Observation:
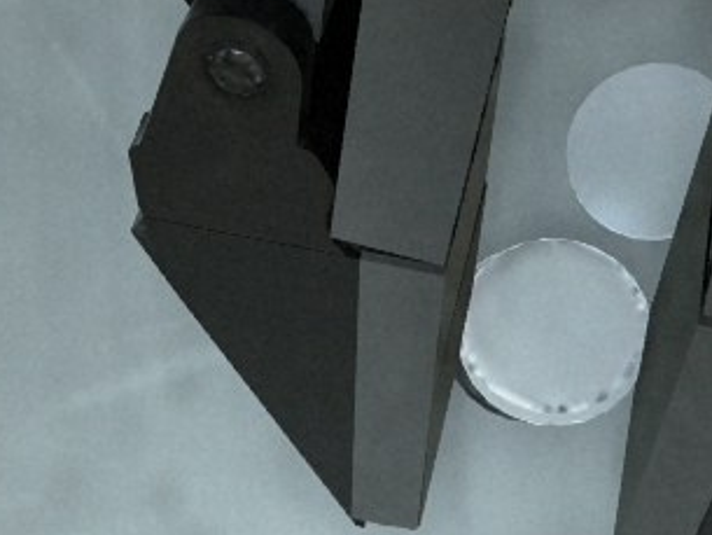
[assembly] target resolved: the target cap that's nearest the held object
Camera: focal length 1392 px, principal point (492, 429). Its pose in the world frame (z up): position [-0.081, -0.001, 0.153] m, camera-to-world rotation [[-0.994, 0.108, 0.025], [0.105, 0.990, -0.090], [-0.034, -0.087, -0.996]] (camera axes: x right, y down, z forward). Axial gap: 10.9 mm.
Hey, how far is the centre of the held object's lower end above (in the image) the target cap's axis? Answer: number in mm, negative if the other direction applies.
-2.0
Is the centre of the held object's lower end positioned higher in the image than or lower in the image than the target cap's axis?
lower
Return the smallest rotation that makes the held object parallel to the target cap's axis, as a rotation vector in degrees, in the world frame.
[-12, 3, 0]
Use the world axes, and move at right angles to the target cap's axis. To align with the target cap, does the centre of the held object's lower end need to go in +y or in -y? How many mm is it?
2.2 mm -y
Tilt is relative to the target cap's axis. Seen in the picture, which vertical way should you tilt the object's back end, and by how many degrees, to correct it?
Down, 12°
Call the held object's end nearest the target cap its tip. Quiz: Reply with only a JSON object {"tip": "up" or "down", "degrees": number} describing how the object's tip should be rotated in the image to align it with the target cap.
{"tip": "up", "degrees": 12}
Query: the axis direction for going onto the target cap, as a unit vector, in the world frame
[0.00, 0.00, -1.00]
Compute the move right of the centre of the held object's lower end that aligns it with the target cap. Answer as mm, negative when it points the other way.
-2.2
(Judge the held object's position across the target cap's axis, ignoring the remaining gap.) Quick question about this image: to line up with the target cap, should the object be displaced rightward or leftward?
It should be displaced leftward.
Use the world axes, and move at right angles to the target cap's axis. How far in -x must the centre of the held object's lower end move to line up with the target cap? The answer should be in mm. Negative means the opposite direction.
-2.0
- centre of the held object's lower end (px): (553, 334)
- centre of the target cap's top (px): (531, 332)
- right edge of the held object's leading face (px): (649, 335)
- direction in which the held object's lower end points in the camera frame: [0.00, 0.29, 0.96]
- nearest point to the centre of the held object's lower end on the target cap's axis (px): (530, 314)
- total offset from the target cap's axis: 3.0 mm
